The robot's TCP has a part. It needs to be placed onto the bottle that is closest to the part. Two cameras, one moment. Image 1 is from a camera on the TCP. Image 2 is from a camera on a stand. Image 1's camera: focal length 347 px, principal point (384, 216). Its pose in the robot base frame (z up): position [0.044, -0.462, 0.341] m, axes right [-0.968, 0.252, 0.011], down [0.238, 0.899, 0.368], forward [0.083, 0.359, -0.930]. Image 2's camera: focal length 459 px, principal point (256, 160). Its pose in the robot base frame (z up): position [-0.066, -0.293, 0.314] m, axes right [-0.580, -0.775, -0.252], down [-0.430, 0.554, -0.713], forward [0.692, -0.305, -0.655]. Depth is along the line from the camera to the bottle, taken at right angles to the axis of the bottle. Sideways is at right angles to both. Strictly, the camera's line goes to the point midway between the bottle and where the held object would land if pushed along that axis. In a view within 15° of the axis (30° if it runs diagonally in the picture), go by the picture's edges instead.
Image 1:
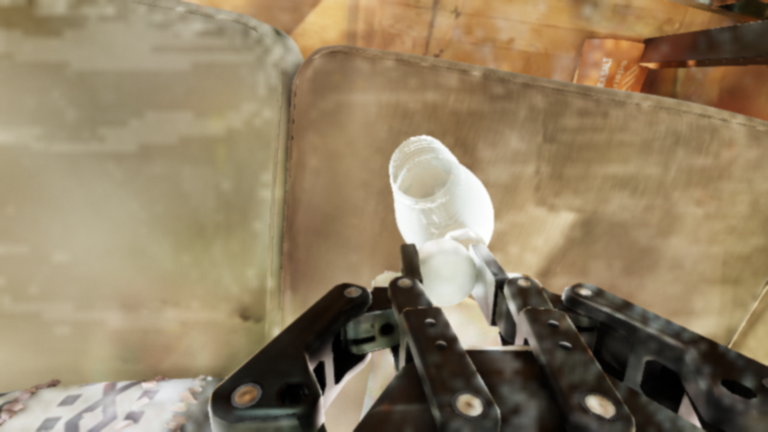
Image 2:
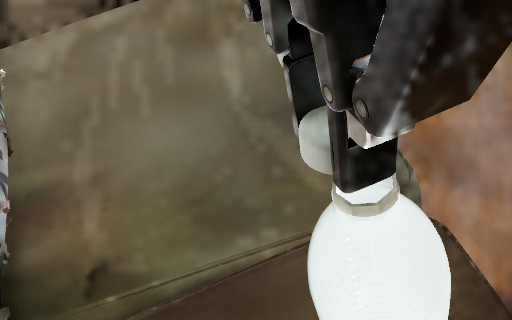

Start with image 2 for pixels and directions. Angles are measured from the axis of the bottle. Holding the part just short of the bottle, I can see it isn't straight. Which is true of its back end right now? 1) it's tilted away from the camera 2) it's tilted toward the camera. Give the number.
1
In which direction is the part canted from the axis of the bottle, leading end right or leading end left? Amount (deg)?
6° left
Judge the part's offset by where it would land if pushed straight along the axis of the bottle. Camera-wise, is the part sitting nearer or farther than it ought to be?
farther
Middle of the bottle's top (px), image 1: (464, 257)
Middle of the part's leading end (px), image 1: (441, 267)
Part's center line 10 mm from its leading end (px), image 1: (445, 276)
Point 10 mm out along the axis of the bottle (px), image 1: (469, 267)
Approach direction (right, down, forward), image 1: [-0.01, -0.37, 0.93]
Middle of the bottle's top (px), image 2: (363, 181)
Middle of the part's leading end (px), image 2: (339, 148)
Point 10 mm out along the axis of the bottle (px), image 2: (360, 162)
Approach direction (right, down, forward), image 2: [0.25, 0.71, 0.65]
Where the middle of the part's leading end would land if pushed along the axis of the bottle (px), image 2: (342, 163)
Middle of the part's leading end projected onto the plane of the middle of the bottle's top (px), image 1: (438, 259)
